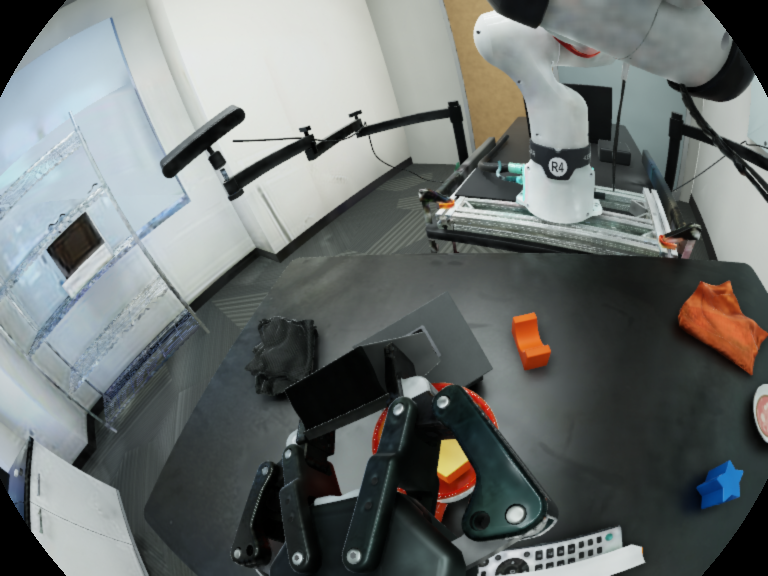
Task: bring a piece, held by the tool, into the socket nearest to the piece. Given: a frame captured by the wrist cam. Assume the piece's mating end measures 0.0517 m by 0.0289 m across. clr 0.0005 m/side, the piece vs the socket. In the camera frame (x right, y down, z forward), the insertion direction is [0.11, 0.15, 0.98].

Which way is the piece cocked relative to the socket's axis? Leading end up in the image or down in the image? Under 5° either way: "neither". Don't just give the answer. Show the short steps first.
Leading end at (407, 360)
50 mm back along its center line: (387, 370)
If it were straight, that would be at (405, 367)
The difference has a component of 3.9 px down in the image
At about 1.43 px/mm, that's 3.9 / 1.43 = 2.7 mm
Its tail end leans asin(2.7 / 50) = 3° that way, so its leading end points up in the image
So: neither
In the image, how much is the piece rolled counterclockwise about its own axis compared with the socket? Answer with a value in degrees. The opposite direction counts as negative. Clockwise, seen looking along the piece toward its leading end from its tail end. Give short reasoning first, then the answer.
Across its leading end, its midline runs from (399, 345) to (415, 375)
Matched to the socket, that would run from (398, 345) to (415, 374)
So it's rolled about 0°
So: 0
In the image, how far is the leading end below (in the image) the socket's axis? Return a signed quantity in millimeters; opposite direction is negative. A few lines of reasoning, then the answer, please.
Leading end at (407, 360), socket at (404, 356)
Gap along the axis ≈ 20.3 mm
Pushed straight in, it lands at (407, 358)
Its miss has a component of 2.2 px down in the image
Scale that way ≈ 1.07 px/mm
Offset = 2.2 / 1.07 = 2.1 mm
So: 2.1
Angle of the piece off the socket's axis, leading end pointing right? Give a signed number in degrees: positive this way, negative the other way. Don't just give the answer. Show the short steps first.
Leading end at (407, 360)
50 mm back along its center line: (387, 370)
If it were straight, that would be at (405, 367)
The difference has a component of 17.9 px left
At about 1.45 px/mm, that's 17.9 / 1.45 = 12.3 mm
Its tail end leans asin(12.3 / 50) = 14° that way, so its leading end points right
So: 14
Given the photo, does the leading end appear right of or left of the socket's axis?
Right
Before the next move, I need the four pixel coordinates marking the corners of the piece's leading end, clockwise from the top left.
(374, 359), (424, 330), (441, 360), (390, 388)
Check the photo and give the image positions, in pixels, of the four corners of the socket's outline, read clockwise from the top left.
(372, 356), (421, 327), (437, 355), (388, 383)
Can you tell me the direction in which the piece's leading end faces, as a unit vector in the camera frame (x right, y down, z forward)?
[0.35, 0.09, 0.93]
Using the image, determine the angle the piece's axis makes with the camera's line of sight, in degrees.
18°
